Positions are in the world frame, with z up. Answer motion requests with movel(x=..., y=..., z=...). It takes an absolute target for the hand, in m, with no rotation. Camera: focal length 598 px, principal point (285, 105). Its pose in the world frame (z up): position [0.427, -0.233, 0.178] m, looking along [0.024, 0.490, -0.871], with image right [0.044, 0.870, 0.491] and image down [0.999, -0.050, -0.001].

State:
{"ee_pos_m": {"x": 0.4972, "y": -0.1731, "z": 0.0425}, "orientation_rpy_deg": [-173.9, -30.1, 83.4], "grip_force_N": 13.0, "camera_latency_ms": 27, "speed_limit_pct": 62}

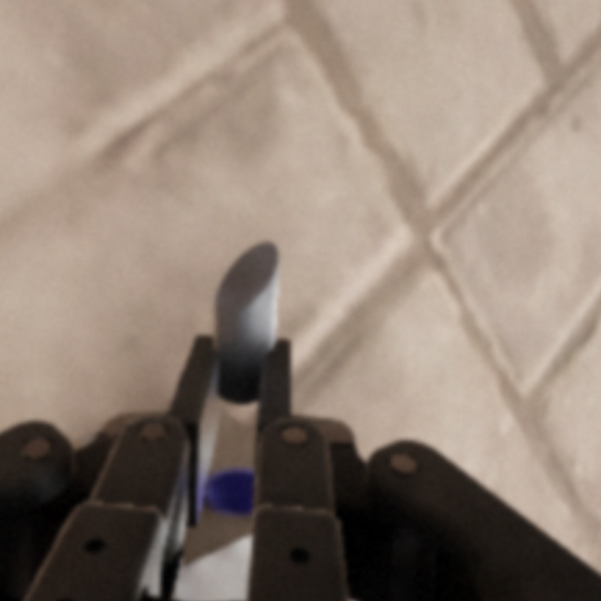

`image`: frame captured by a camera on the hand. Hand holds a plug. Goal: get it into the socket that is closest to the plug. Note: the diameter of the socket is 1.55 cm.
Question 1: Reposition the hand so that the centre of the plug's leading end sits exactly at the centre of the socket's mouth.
movel(x=0.5202, y=-0.1758, z=0.0442)
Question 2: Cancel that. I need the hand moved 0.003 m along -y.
movel(x=0.4972, y=-0.1761, z=0.0425)
